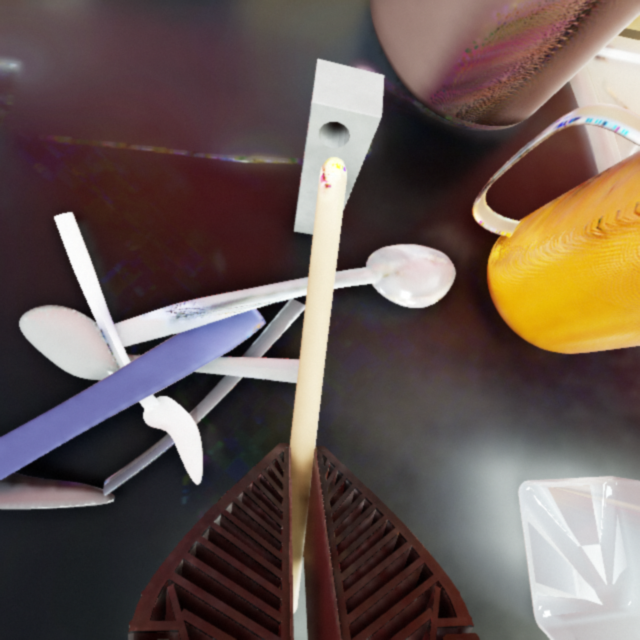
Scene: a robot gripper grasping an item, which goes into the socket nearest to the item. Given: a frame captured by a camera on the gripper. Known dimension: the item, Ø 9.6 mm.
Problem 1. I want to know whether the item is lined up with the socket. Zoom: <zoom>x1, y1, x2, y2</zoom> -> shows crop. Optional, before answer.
<zoom>250, 80, 430, 260</zoom>
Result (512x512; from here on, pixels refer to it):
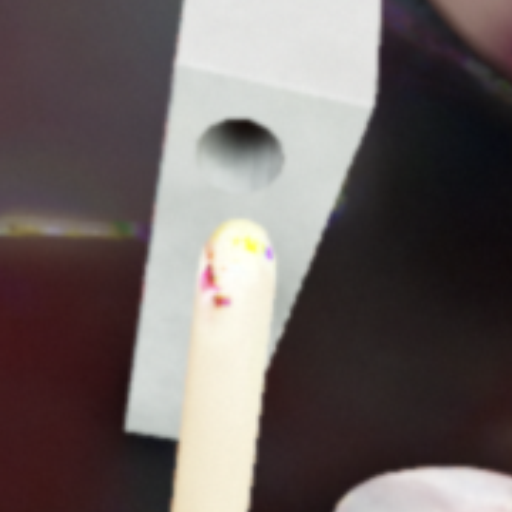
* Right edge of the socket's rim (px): (284, 162)
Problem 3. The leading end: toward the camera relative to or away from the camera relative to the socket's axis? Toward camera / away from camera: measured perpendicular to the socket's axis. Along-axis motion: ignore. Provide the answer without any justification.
Away
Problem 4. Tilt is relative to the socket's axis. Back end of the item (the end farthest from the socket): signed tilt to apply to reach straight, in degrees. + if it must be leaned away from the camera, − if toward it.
-3°
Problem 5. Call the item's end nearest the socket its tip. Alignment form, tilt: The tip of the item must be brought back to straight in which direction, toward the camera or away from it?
The tip must be brought back 3° away from the camera.
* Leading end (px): (241, 229)
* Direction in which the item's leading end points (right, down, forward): [0.11, -0.98, 0.17]
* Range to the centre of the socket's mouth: 11.9 cm
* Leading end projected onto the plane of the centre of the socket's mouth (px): (245, 192)
